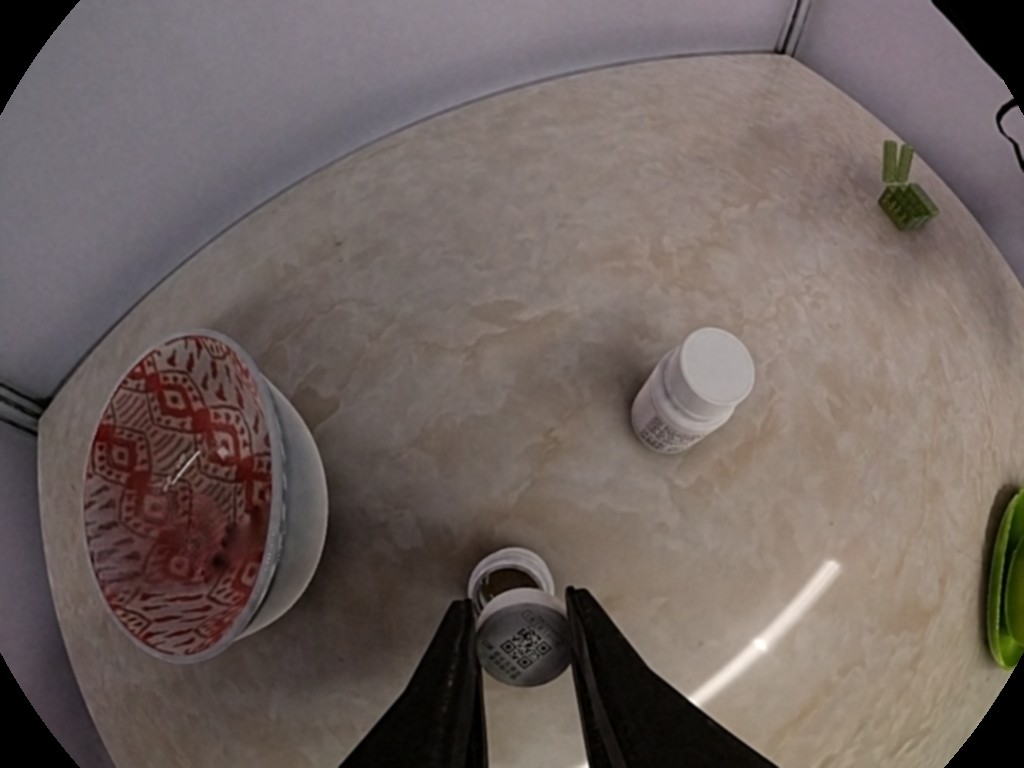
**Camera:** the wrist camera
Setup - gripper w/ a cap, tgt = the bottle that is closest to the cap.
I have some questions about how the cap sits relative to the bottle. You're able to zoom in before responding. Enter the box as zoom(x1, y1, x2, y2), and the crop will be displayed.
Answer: zoom(420, 510, 640, 730)
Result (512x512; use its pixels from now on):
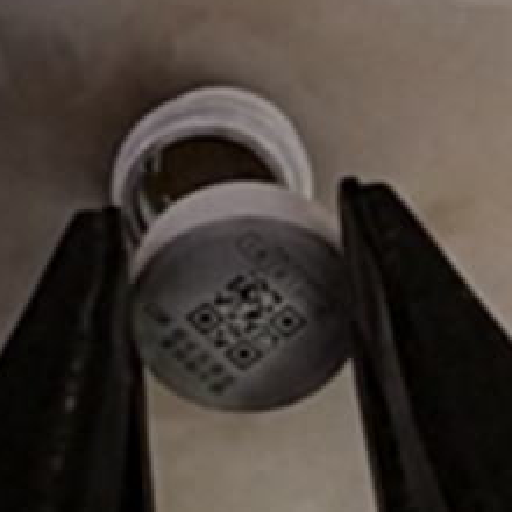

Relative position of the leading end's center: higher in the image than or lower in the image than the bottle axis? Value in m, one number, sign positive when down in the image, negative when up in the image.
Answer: 0.0078

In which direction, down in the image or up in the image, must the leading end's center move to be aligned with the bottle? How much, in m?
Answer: up, 0.0078 m
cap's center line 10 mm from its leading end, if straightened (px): (242, 302)
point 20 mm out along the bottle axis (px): (194, 236)
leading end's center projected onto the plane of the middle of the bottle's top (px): (245, 265)
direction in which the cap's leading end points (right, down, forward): [0.01, 0.22, 0.98]

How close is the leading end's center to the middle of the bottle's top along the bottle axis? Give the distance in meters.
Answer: Unclear from nearly end-on: roughly 0.0000 to 0.0120 m. A side view would settle it.

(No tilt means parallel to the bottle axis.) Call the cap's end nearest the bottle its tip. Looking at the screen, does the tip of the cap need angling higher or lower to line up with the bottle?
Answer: Lower

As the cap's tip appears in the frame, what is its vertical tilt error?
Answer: Tip tilted up
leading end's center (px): (244, 281)
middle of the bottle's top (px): (205, 208)
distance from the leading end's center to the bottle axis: 0.0093 m
